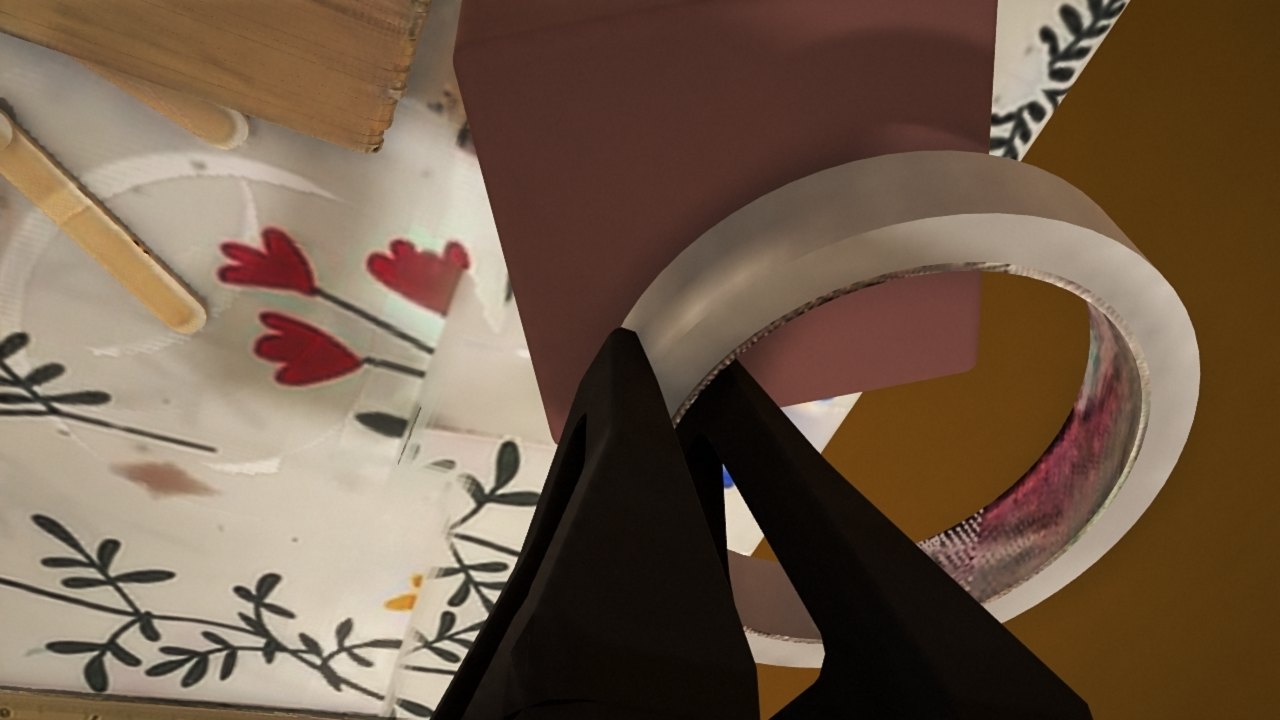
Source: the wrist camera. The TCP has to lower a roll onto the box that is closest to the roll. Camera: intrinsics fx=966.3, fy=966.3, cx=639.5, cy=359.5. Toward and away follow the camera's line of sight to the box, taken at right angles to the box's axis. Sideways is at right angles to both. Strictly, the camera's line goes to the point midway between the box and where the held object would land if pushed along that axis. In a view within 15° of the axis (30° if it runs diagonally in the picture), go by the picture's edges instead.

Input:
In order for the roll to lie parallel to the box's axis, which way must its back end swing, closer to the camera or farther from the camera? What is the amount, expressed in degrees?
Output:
3° closer
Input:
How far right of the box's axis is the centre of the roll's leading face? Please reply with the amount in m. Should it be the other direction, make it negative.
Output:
0.0042
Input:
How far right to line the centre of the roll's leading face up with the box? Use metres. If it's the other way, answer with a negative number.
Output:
-0.0042
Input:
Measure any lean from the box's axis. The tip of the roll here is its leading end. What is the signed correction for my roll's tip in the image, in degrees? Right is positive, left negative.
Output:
-4°
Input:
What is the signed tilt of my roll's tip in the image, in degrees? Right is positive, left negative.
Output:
4°
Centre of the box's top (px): (751, 235)
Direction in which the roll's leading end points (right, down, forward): [-0.08, -0.62, 0.78]
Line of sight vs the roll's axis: 45°
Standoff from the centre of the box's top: 0.0132 m
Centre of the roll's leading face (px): (864, 410)
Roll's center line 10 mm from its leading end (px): (880, 450)
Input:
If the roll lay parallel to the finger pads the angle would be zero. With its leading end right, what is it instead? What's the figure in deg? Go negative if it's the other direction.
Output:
0
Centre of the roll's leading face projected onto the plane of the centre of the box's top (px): (842, 368)
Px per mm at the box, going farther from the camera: 5.2
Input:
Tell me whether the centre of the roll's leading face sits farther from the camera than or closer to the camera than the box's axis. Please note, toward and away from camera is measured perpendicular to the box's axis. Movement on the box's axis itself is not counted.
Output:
Farther
